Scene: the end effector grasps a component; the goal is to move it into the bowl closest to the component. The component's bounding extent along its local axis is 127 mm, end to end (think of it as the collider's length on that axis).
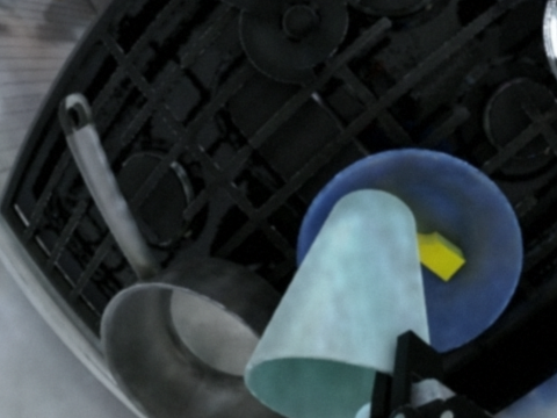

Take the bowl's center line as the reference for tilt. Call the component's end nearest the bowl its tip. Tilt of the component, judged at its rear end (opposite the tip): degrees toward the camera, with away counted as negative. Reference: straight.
-22°
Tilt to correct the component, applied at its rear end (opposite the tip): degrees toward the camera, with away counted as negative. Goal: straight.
22°
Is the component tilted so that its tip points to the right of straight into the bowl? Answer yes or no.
yes
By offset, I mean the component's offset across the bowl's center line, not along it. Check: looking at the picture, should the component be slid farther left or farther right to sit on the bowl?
Farther right
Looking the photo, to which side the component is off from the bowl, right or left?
Left
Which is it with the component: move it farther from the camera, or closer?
Move it farther from the camera, 38.8 mm.
